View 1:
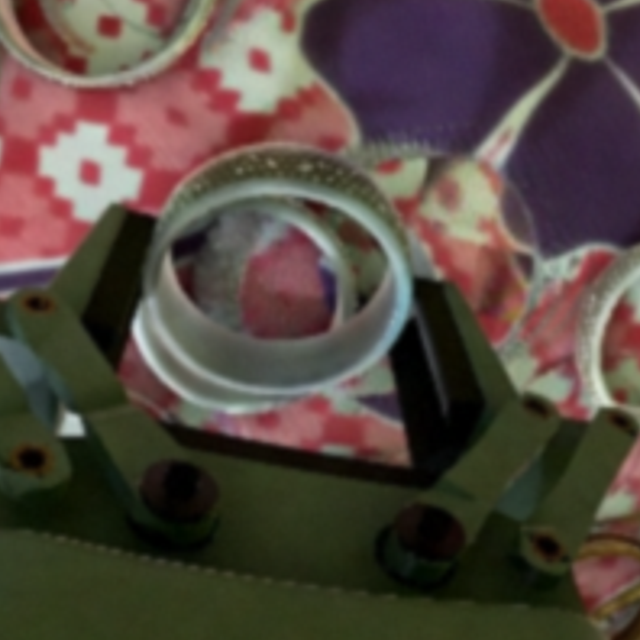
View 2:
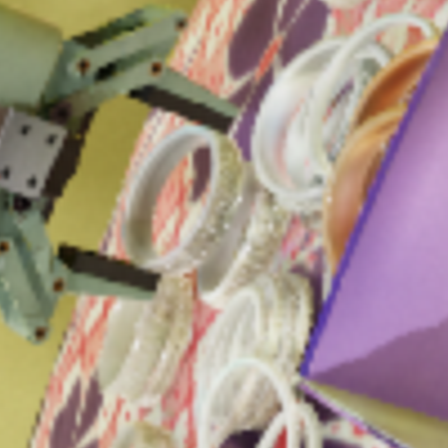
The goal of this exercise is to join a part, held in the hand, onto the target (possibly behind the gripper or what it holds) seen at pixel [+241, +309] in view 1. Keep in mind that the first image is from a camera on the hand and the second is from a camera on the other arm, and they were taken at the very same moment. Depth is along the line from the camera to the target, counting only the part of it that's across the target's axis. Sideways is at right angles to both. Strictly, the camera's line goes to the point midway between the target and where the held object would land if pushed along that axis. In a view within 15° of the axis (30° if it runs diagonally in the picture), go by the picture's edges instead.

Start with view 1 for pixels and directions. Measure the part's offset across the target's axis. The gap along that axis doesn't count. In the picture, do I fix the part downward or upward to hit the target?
Fix it downward in the picture.

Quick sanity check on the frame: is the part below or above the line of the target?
Above

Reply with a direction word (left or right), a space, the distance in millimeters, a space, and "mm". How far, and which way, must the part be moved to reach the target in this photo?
left 10.5 mm

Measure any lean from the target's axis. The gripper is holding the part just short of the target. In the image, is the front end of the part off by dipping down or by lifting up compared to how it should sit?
up

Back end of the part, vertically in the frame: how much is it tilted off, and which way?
23.0°, down
